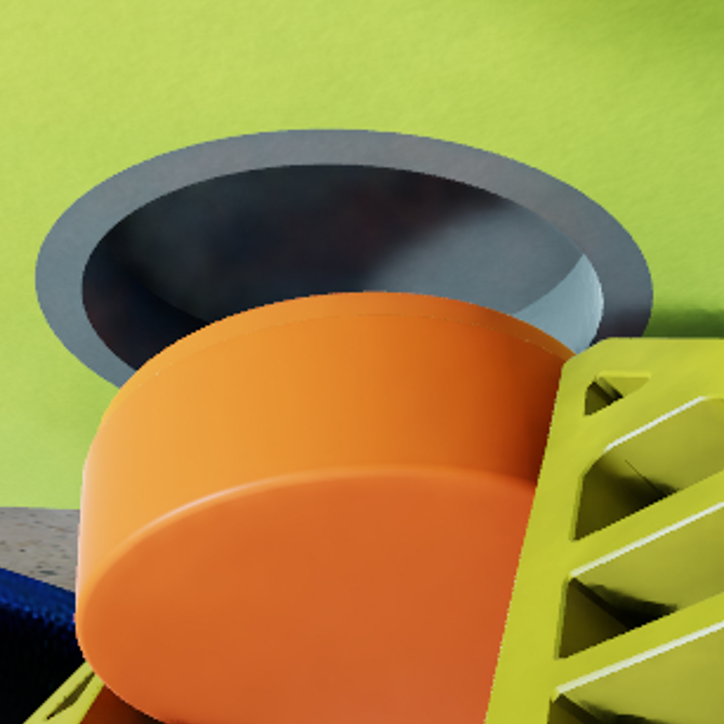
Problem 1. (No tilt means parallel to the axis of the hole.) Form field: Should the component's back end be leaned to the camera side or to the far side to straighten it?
The back end should be leaned 12.5° to the far side.
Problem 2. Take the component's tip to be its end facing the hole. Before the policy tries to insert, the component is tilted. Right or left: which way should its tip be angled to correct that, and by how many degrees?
Right, 5.0 degrees
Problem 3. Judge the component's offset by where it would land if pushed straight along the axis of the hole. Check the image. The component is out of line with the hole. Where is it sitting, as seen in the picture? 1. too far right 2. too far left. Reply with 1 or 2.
1
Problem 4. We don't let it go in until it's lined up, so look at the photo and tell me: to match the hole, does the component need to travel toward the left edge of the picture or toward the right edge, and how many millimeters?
Toward the left edge, 2 mm
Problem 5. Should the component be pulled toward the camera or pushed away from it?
pulled
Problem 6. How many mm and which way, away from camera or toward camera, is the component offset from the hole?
2 mm away from the camera.
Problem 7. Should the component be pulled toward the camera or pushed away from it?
pulled
